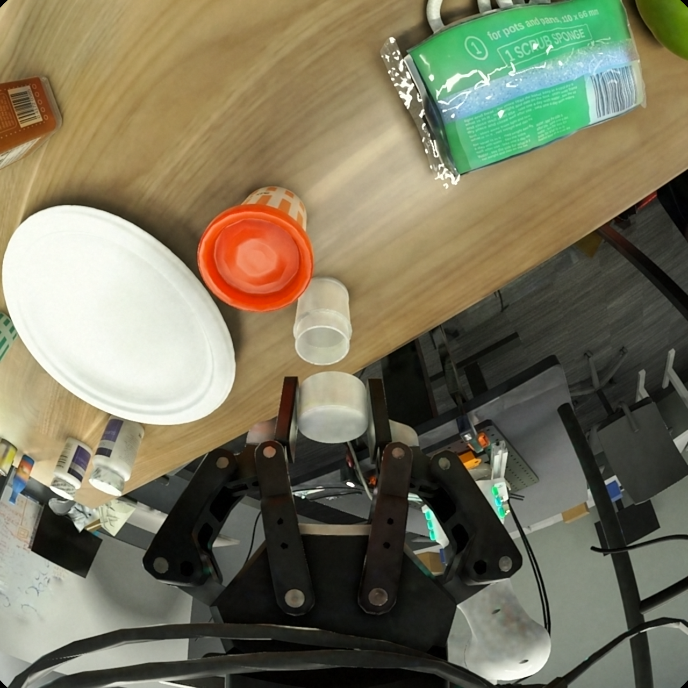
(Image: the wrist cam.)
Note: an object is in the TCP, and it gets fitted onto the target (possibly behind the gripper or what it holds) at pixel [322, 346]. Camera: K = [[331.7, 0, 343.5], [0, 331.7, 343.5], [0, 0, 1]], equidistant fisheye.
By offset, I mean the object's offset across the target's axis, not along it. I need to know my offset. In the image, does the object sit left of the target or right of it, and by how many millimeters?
Right of it, 5.7 mm
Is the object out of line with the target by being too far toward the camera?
No
